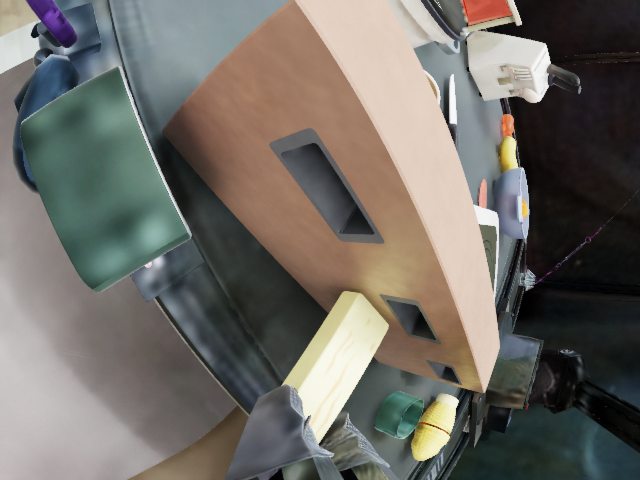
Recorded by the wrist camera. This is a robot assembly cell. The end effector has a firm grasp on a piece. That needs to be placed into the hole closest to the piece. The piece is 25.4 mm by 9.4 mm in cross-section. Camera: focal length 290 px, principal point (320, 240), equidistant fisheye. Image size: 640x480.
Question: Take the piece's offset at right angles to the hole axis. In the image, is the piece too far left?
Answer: Yes

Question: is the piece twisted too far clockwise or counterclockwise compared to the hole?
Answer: counterclockwise

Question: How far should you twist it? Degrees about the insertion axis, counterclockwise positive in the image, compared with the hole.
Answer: -6

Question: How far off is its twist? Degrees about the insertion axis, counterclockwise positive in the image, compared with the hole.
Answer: +6

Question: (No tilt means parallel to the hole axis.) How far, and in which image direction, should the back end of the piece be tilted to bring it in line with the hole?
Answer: 2° to the right

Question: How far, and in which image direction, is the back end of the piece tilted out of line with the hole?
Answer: 2° to the left

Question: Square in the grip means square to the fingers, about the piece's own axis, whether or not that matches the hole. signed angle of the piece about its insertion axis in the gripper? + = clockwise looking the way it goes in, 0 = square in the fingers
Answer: -8°

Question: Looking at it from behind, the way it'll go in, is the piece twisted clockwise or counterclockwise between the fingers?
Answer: counterclockwise

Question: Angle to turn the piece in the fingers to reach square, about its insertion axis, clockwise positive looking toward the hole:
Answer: +8°

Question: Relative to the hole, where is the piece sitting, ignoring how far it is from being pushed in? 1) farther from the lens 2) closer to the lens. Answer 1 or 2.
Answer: 1

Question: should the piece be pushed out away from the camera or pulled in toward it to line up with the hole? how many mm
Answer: pulled in toward the camera, 4 mm

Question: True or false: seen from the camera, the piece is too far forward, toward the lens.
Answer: False
